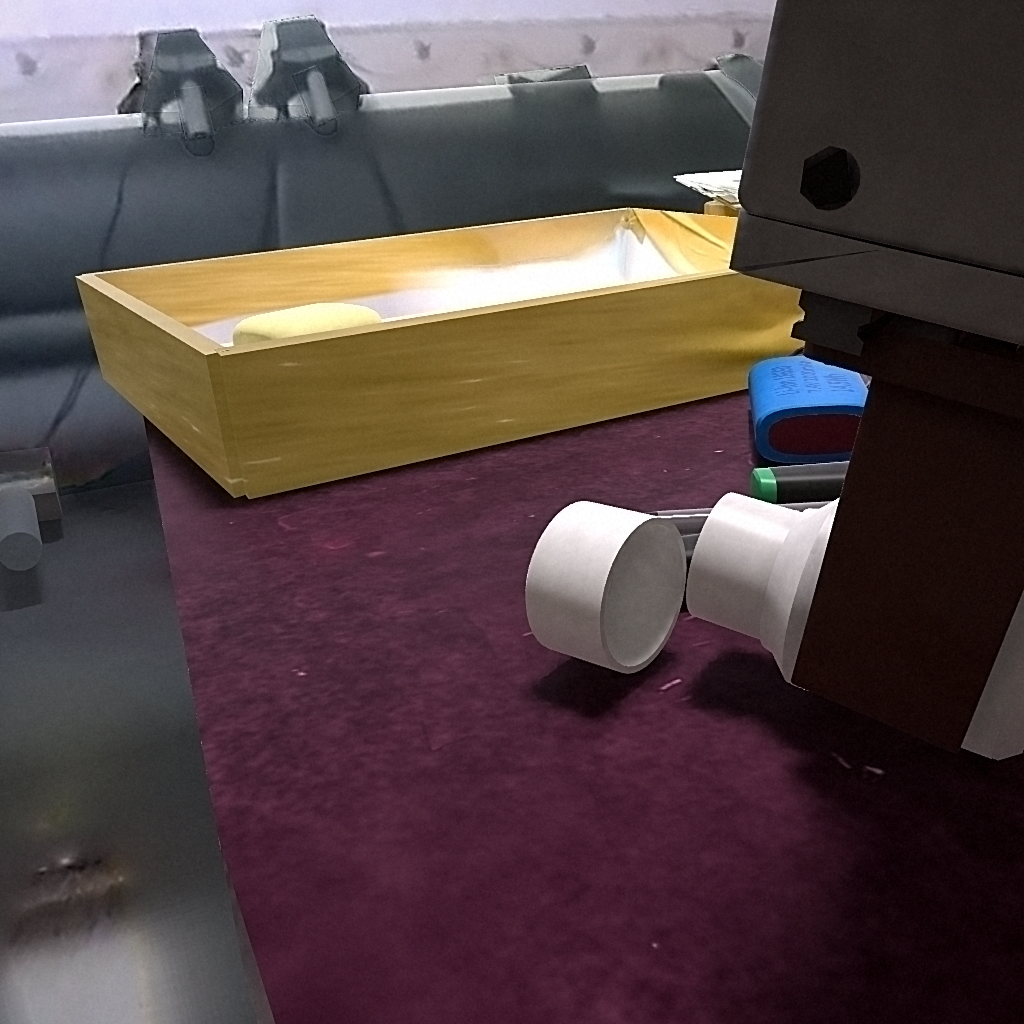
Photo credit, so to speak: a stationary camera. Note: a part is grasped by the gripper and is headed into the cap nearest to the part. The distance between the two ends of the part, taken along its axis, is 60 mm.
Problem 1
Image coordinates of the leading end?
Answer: [714, 554]
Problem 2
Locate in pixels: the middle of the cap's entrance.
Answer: [645, 595]
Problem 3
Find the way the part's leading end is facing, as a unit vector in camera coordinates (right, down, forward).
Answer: [-0.83, -0.28, 0.48]
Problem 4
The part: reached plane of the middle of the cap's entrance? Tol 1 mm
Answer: no
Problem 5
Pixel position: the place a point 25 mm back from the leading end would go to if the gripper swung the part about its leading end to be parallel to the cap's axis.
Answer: [840, 584]
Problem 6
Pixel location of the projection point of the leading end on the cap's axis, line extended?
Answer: [681, 605]
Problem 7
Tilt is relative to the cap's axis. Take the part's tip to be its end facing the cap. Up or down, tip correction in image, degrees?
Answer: Down 4°
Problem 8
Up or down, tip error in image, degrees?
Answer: Up 4°
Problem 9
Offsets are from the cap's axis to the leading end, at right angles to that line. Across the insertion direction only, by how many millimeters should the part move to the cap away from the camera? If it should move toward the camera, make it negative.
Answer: -7.9 mm
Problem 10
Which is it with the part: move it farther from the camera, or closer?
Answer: Move it closer to the camera, 7.9 mm.
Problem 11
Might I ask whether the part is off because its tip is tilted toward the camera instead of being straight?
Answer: Yes
